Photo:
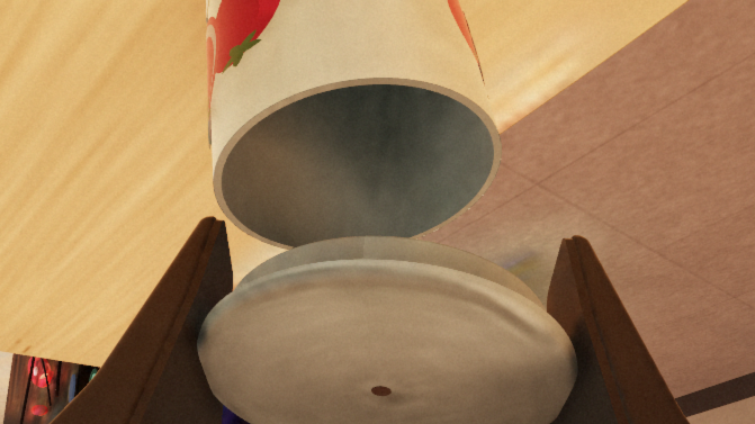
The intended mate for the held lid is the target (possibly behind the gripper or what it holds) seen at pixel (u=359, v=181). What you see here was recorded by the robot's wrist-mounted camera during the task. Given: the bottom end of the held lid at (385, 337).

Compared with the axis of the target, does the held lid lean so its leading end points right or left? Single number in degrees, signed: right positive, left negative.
+11
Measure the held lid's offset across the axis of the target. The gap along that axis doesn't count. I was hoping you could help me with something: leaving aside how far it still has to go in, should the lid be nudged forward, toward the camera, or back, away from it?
back
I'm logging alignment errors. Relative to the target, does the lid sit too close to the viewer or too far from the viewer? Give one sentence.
It sits too close to the viewer.
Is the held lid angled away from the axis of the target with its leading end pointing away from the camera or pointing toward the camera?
away
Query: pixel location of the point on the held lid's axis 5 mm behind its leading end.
(383, 371)
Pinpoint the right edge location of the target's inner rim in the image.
(494, 158)
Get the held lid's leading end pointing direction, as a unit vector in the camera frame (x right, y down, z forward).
[0.09, -0.77, 0.63]
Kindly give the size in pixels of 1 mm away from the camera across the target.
3.8
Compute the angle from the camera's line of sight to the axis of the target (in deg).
55
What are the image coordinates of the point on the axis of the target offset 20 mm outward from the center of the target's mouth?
(378, 296)
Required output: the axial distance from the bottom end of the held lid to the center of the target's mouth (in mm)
28
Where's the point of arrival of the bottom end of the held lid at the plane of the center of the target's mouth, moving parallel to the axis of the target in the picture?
(357, 167)
